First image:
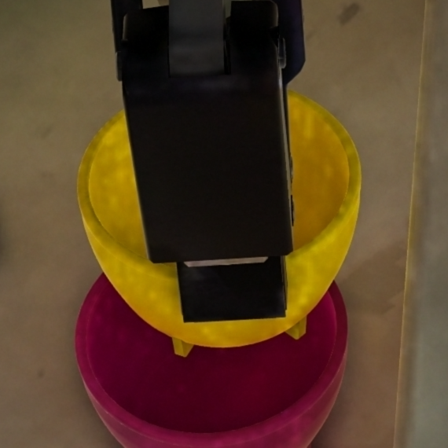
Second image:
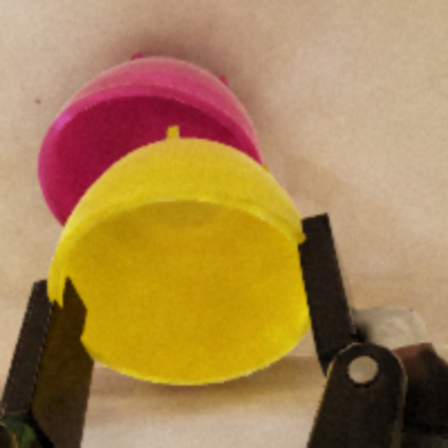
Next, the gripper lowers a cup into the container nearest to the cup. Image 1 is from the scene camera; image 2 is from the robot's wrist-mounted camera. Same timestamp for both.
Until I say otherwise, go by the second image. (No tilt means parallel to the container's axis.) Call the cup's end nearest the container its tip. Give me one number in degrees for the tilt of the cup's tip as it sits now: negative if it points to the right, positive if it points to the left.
+5°
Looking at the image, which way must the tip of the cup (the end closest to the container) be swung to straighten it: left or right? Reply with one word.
right
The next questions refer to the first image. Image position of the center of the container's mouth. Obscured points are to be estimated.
[210, 328]
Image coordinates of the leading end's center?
[227, 286]
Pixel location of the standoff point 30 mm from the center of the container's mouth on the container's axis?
[197, 241]
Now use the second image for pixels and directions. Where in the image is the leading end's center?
[187, 197]
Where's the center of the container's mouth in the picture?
[149, 186]
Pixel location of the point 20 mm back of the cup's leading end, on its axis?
[186, 252]
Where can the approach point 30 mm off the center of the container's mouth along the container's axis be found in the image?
[130, 269]
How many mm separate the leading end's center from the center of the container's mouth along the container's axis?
2.4 mm
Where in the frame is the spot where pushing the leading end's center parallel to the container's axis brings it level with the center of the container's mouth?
[188, 191]
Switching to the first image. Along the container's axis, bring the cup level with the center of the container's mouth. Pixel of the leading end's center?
[228, 293]
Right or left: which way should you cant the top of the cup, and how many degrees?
Left, 2 degrees
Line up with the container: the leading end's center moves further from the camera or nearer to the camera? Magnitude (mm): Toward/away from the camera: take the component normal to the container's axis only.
8.7 mm nearer
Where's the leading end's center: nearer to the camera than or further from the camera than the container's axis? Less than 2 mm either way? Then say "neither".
Further
